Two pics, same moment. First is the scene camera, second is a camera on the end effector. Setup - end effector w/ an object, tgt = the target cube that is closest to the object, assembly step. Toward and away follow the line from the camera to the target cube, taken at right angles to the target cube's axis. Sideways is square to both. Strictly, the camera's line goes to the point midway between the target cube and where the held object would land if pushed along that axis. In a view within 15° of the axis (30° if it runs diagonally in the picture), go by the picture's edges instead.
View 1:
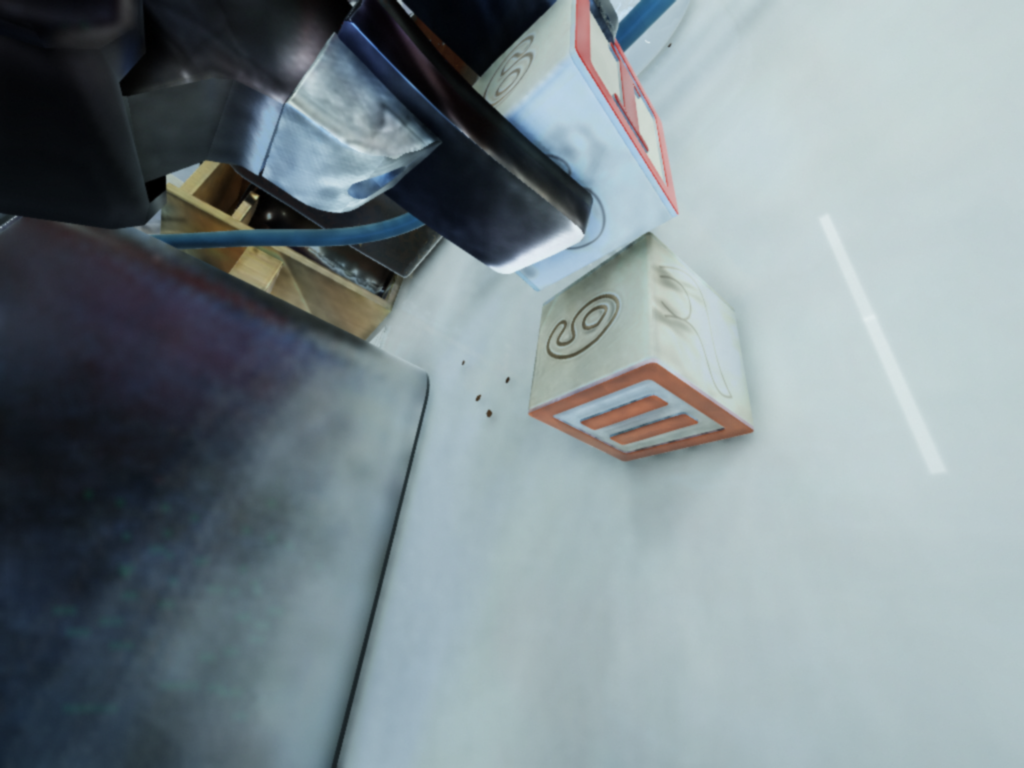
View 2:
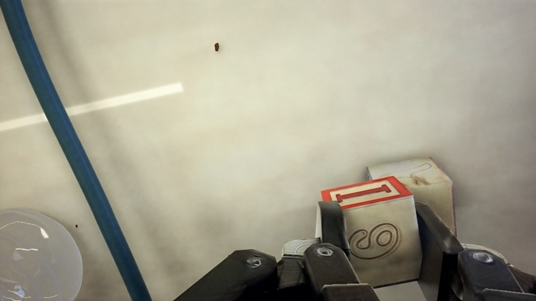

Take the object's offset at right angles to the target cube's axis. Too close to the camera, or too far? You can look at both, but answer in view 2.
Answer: Too close.

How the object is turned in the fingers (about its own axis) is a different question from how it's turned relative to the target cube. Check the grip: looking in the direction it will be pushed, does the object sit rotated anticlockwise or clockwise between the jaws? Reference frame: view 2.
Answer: It sits rotated anticlockwise between the jaws.

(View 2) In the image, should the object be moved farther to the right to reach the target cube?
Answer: Yes

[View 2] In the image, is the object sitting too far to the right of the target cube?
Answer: No

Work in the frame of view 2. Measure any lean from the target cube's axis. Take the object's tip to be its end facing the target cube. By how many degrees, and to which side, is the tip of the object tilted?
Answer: 4° to the left

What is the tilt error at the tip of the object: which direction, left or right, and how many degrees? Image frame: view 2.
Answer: Left, 4°

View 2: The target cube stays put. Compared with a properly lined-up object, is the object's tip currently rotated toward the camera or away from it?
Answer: The tip is rotated 8° away from the camera.

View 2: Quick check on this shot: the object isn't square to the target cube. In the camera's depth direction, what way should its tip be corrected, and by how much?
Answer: Toward the camera, 8°

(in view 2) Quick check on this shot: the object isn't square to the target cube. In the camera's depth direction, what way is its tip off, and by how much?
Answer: Away from the camera, 8°

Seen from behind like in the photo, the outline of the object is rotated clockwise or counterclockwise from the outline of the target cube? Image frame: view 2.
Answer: counterclockwise
